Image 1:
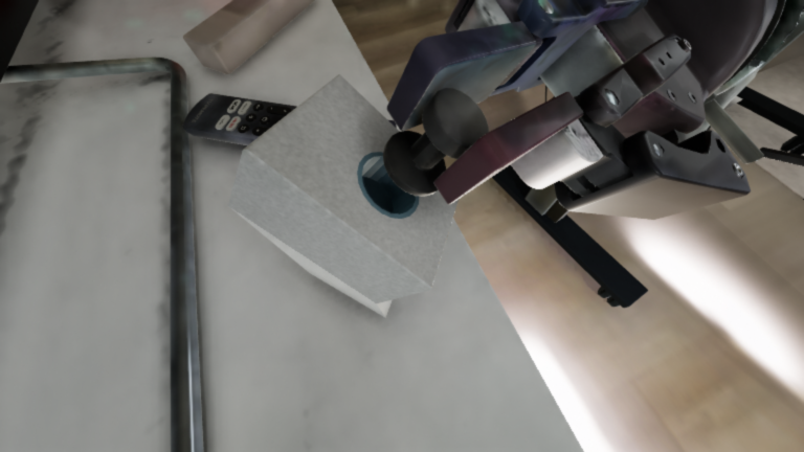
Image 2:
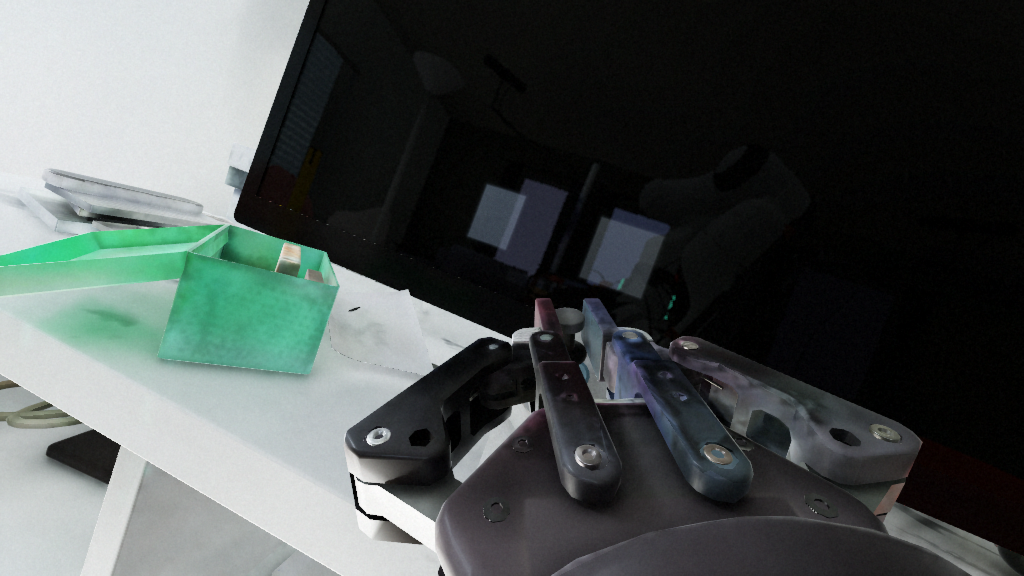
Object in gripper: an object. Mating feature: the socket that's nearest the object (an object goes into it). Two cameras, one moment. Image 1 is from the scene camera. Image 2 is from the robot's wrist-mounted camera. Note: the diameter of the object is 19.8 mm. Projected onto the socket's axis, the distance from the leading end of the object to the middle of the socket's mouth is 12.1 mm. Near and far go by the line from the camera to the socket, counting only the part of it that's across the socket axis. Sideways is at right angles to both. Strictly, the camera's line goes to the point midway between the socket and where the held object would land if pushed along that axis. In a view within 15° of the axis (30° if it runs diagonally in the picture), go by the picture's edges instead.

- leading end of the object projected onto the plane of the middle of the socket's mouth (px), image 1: (389, 185)
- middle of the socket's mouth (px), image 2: (565, 372)

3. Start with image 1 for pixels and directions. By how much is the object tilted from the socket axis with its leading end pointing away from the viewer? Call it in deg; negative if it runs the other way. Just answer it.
+8

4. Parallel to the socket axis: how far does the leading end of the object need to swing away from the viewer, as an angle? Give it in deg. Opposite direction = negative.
-8

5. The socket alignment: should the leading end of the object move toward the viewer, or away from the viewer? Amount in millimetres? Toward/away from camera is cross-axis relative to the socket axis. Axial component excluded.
away, 0.5 mm
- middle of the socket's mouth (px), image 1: (390, 184)
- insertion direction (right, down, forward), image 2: [0.05, 0.82, 0.57]
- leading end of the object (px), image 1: (413, 165)
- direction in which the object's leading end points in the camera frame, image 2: [0.03, 0.90, 0.44]
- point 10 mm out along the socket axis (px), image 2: (565, 358)
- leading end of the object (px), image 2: (565, 354)
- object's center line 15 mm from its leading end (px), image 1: (444, 135)
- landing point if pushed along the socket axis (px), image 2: (564, 372)
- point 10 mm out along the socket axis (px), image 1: (409, 168)
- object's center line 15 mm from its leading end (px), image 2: (566, 328)

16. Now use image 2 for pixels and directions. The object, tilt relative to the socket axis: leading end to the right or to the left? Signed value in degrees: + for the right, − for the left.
0
